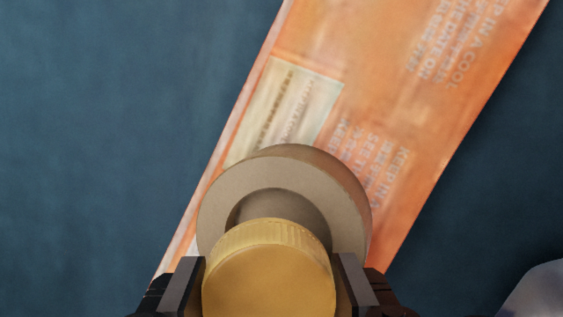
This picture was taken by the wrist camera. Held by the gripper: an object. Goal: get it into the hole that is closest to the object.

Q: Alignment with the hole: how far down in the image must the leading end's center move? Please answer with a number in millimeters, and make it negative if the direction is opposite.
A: -0.2

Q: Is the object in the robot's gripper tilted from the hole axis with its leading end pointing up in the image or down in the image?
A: Up

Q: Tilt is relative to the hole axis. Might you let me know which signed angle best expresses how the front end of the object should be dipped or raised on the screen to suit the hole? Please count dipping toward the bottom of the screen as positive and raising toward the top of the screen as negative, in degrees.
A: +5.8°

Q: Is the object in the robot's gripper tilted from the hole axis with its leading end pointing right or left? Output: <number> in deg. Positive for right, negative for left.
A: -15.8

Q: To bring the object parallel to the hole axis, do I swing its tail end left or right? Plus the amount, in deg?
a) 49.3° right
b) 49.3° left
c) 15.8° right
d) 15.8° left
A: d
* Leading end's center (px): (268, 274)
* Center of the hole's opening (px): (276, 241)
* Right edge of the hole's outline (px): (332, 247)
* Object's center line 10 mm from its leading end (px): (268, 291)
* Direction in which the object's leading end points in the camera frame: [-0.02, -0.29, 0.96]
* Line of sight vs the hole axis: 25.7°
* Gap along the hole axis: 27.9 mm
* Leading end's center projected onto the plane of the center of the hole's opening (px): (290, 243)
